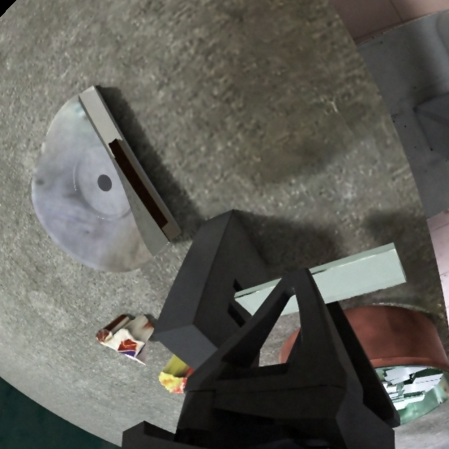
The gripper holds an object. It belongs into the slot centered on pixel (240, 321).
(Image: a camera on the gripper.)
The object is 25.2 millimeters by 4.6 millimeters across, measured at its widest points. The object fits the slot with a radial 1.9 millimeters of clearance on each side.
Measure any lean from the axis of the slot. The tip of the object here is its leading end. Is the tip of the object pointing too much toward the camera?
No

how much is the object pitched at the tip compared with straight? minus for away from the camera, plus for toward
-12°

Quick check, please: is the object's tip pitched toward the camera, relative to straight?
No

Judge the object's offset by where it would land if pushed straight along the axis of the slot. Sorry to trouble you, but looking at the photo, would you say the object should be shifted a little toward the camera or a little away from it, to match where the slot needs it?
toward

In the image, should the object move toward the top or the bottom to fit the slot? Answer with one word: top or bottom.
bottom

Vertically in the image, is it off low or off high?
High
